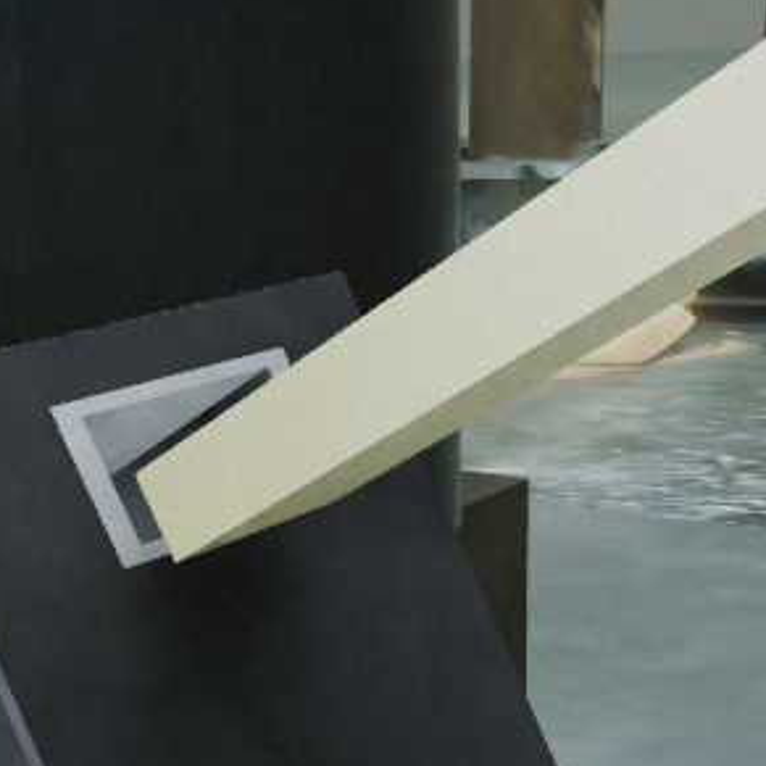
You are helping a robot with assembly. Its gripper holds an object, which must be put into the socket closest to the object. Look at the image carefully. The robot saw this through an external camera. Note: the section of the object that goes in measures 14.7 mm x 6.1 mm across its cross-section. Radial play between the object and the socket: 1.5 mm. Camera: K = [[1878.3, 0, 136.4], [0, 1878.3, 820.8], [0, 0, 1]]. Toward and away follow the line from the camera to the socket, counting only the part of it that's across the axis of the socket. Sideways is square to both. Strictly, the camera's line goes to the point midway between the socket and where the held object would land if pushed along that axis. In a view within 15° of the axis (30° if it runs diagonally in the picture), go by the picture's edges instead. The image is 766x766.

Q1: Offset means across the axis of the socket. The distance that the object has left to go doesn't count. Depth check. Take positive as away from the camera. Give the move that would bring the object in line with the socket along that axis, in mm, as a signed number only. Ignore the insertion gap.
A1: +3.5

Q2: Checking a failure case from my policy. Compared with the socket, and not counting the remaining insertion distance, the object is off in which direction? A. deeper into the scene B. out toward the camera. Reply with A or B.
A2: B

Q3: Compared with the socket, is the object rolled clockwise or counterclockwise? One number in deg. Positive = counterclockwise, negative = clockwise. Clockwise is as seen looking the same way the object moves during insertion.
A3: 1.5

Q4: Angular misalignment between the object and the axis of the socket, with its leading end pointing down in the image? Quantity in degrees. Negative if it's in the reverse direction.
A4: 0.2

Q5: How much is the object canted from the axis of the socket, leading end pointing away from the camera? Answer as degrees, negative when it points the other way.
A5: -0.3
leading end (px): (233, 491)
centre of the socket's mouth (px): (207, 452)
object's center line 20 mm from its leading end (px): (444, 358)
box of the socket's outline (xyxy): [81, 365, 322, 546]
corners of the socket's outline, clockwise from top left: (81, 416), (271, 365), (322, 485), (137, 546)
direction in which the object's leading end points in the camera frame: [-0.55, 0.23, 0.80]
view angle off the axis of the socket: 43.8°
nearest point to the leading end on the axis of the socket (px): (240, 429)
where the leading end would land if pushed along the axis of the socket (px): (199, 512)
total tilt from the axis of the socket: 0.4°
